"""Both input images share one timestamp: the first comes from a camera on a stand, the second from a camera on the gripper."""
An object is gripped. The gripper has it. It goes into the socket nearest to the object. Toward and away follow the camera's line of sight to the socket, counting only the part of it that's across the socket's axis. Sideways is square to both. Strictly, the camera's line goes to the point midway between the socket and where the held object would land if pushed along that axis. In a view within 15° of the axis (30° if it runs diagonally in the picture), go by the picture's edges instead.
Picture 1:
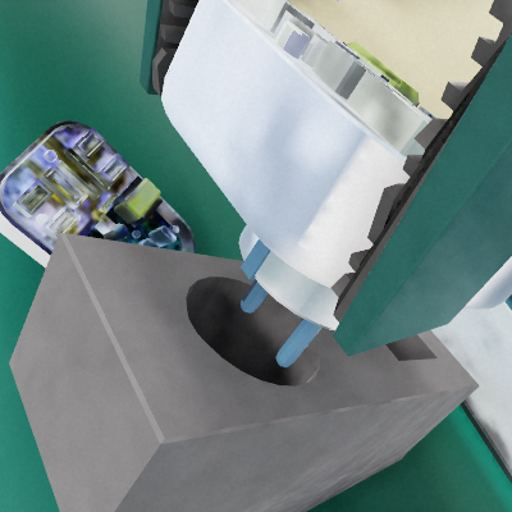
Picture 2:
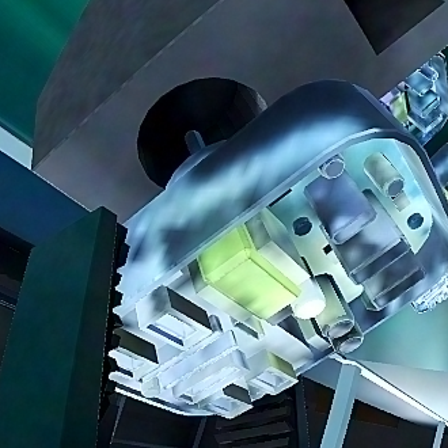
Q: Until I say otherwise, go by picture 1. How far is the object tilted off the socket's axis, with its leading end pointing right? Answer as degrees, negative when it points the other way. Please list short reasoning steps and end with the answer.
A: Leading end at (262, 336)
50 mm back along its center line: (384, 170)
If it were straight, that would be at (382, 169)
The difference has a component of 1.8 px right
At about 4.81 px/mm, that's 1.8 / 4.81 = 0.4 mm
Its tail end leans asin(0.4 / 50) = 0° that way
Answer: 0
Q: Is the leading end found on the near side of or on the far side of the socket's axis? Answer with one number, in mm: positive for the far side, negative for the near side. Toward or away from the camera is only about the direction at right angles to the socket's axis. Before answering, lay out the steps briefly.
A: Picture 1: leading end at (262, 336), socket at (257, 327)
Picture 2: leading end at (211, 153), socket at (206, 140)
Let g be the gap along the axis, d the offset away from picture 1's camera, and s the offset to the right in picture 1
s ≈ 2.4 mm
In picture 1 it looks -0.9 mm out along the axis: 0.86 g + 0.51 d - 0.01 s = -0.9
In picture 2 it looks 4.2 mm out along the axis: 0.58 g - 0.67 d + 0.47 s = 4.2
Solving: g = 1.1 mm, d = -3.6 mm
Answer: -3.6
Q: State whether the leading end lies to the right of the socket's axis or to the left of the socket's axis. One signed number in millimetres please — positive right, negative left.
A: 2.4
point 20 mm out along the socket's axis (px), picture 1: (297, 270)
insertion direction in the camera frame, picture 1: [-0.55, 0.69, 0.48]
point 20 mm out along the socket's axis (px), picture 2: (224, 181)
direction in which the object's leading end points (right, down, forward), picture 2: [-0.17, -0.64, 0.75]
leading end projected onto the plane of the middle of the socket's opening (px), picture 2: (210, 151)
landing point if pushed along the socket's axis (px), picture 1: (260, 339)
